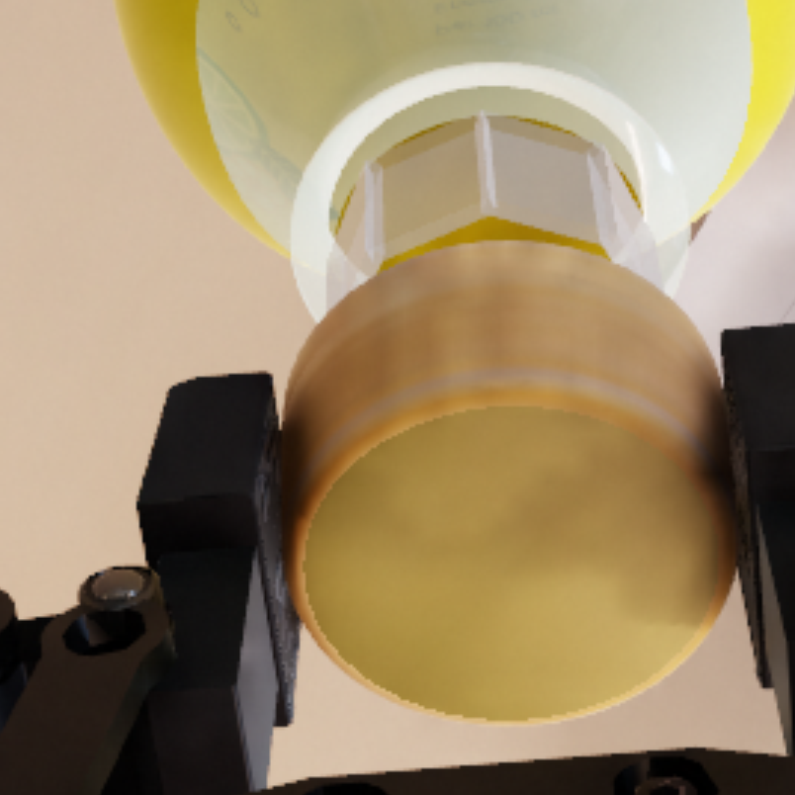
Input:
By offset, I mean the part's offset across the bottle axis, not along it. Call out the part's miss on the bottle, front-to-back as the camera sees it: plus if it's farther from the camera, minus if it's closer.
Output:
-1.9 mm

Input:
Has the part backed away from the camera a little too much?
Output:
No
